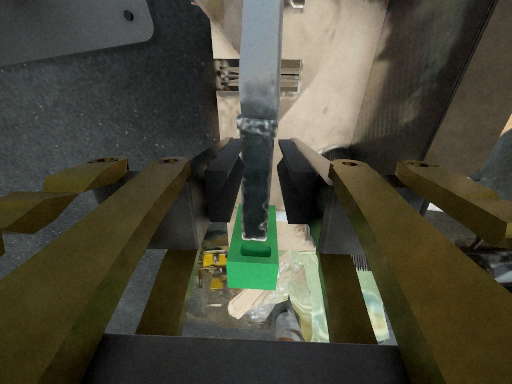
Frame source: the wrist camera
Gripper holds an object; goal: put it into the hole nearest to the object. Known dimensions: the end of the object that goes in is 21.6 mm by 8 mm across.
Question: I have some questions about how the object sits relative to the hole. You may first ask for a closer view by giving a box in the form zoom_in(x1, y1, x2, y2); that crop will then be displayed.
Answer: zoom_in(180, 140, 310, 270)
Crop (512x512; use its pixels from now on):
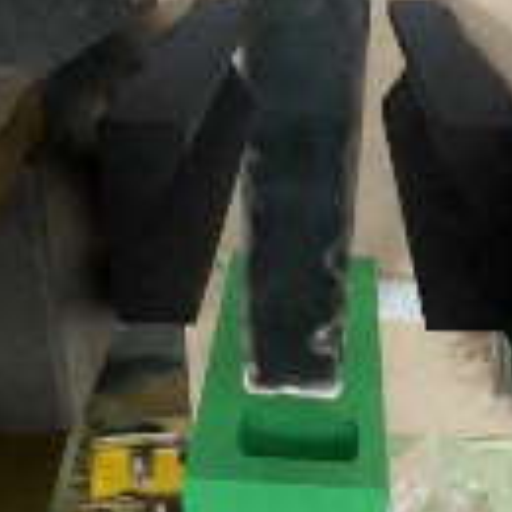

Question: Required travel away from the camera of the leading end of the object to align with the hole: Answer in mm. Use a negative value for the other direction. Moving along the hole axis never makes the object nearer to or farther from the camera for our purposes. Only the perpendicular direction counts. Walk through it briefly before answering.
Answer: Leading end at (292, 388), hole at (298, 435)
Gap along the axis ≈ 10.9 mm
Pushed straight in, it lands at (291, 423)
Its miss has a component of 11.3 px further from the camera
Scale that way ≈ 3.35 px/mm
Offset = 11.3 / 3.35 = 3.4 mm
Answer: -3.4

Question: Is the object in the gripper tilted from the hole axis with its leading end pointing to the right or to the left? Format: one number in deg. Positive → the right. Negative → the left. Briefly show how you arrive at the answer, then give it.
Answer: Leading end at (292, 388)
50 mm back along its center line: (297, 197)
If it were straight, that would be at (300, 193)
The difference has a component of 2.6 px to the left
At about 5.32 px/mm, that's 2.6 / 5.32 = 0.5 mm
Its back end leans asin(0.5 / 50) = 1° that way, so its leading end points to the right
Answer: 1

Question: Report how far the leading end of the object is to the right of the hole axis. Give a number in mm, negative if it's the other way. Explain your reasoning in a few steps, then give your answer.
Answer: Leading end at (292, 388), hole at (298, 435)
Gap along the axis ≈ 10.9 mm
Pushed straight in, it lands at (291, 423)
Its miss has a component of 7.9 px to the left
Scale that way ≈ 4.4 px/mm
Offset = 7.9 / 4.4 = 1.8 mm
Answer: -1.8
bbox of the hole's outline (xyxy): [237, 410, 359, 462]
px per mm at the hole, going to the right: 4.4
